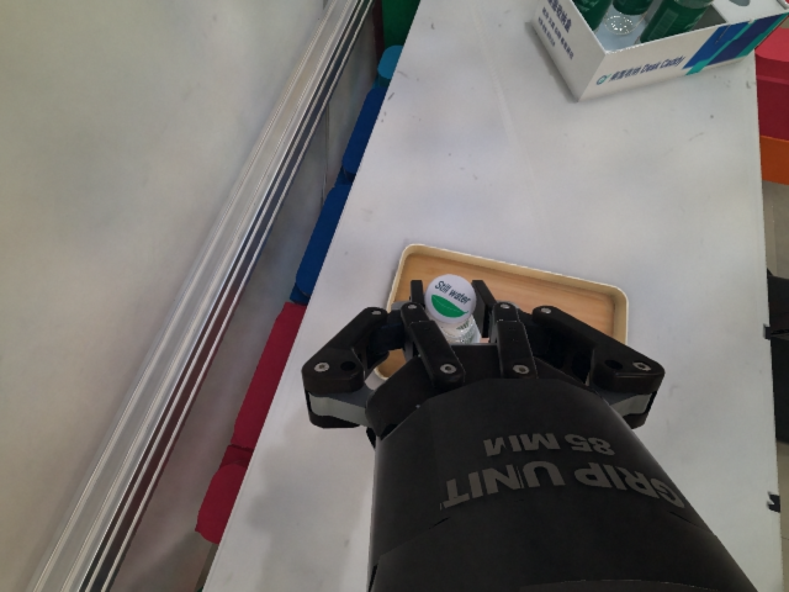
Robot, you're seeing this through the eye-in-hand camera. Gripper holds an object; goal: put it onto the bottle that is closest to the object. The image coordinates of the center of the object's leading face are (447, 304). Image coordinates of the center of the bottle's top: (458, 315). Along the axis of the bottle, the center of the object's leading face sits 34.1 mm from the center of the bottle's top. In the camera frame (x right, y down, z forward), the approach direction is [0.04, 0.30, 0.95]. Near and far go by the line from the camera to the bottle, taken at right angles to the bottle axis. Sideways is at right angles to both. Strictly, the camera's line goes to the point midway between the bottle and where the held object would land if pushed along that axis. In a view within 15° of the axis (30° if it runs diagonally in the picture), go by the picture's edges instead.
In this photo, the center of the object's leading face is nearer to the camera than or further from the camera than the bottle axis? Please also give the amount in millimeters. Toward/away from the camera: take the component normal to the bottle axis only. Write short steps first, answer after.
Lower end at (447, 304), bottle at (458, 315)
Gap along the axis ≈ 34.1 mm
Pushed straight on, it lands at (441, 316)
Its miss has a component of 9.2 px nearer to the camera
Scale that way ≈ 1.28 px/mm
Offset = 9.2 / 1.28 = 7.2 mm
Final answer: 7.2 mm nearer
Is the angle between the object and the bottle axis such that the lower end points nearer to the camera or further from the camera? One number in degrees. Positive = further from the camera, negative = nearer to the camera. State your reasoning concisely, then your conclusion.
If it were straight, the object would be seen about 17° from end-on
It's seen about 16° from end-on
Its rear end leans 17 - 16 = 1° nearer to the camera, so its lower end points further from the camera
Final answer: +1
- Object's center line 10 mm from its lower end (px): (449, 300)
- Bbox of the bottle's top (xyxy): [441, 299, 475, 332]
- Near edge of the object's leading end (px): (435, 326)
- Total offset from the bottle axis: 12.7 mm
